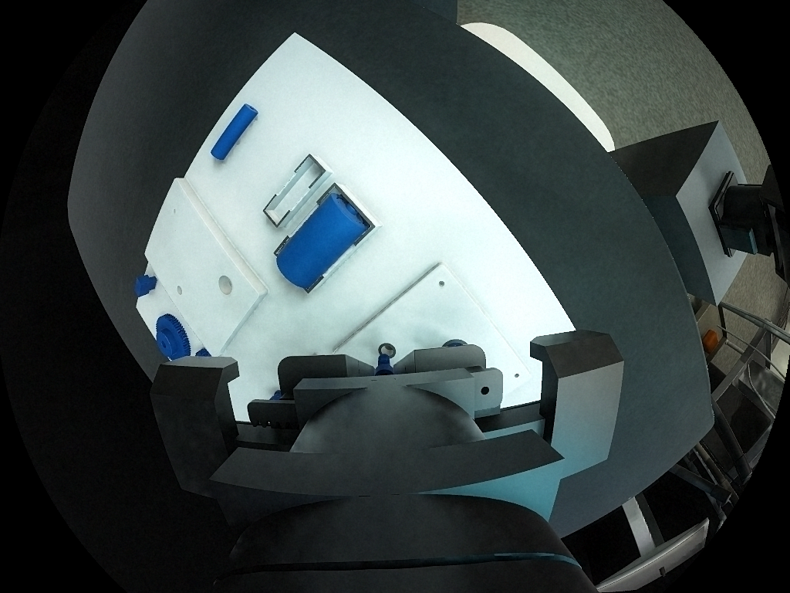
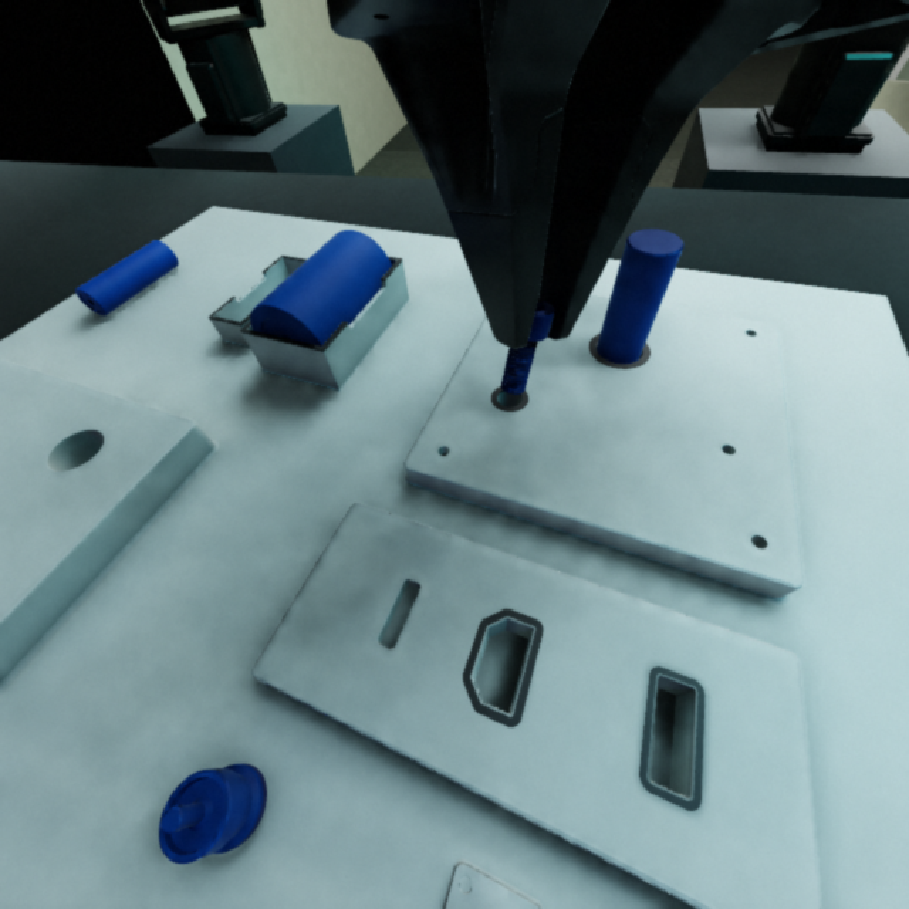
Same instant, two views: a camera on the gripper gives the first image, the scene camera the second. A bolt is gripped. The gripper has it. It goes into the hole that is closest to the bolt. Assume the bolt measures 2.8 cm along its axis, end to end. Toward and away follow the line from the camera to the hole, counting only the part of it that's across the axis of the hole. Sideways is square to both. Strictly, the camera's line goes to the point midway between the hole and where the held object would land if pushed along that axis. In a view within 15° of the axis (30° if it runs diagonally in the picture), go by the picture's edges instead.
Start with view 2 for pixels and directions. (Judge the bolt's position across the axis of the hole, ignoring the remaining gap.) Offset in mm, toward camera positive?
2.7 mm

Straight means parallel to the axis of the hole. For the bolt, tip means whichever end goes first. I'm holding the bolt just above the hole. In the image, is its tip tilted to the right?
No

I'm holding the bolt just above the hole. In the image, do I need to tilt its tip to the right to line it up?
Yes

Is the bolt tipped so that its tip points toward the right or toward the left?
Its tip points toward the left.

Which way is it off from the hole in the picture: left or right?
Right

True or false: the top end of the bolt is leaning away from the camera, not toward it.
True

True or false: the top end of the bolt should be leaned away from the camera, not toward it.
False

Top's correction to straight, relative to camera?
11° toward the camera.
